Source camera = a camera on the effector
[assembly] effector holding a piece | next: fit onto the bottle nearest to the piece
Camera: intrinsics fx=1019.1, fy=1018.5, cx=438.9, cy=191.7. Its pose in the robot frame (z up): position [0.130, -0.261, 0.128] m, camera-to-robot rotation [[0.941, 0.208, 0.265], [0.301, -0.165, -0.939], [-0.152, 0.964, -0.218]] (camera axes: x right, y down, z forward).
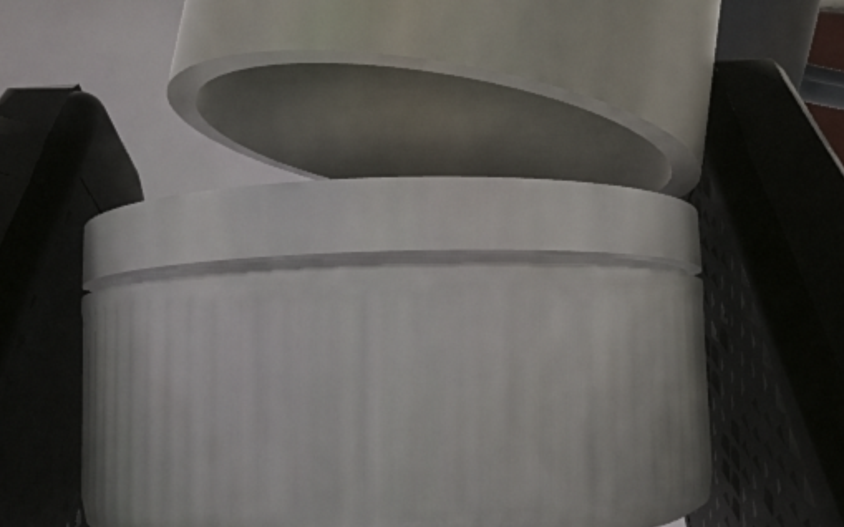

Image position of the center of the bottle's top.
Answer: (431, 150)
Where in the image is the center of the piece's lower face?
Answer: (395, 233)
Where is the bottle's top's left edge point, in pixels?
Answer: (168, 107)
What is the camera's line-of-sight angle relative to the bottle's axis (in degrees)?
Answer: 75.1
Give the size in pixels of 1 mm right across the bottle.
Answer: 15.8
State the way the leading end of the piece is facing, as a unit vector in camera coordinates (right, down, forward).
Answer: [-0.03, -0.98, 0.18]
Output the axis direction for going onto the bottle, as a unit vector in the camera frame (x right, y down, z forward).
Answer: [0.15, -0.96, 0.22]
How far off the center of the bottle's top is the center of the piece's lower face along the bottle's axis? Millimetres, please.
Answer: 5.0 mm
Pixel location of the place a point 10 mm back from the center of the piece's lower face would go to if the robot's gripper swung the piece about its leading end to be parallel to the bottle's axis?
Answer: (370, 385)
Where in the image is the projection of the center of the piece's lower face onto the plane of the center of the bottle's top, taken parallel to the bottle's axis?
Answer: (407, 161)
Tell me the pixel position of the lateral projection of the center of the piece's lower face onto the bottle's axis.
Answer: (419, 226)
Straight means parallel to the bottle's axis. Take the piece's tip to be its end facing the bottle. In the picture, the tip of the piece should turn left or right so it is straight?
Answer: right
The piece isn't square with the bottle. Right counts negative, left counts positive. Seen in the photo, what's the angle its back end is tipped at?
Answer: -10.7°
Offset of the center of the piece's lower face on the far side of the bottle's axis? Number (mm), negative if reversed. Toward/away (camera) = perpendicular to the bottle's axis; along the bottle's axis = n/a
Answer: 3.9
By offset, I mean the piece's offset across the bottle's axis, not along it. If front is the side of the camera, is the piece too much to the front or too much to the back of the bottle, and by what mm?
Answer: Too much to the back, 3.9 mm.
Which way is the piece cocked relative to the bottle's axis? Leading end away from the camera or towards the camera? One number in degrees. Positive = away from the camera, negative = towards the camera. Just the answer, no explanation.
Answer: -2.0
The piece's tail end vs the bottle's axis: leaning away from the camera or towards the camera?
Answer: away
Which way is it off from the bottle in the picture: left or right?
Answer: Left
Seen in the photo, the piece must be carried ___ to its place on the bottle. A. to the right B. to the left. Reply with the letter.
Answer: A
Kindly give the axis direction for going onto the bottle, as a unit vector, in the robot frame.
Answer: [0.00, 0.00, -1.00]
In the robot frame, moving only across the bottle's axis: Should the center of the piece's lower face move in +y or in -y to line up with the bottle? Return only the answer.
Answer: +y
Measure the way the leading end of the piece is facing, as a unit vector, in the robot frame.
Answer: [-0.19, -0.01, -0.98]
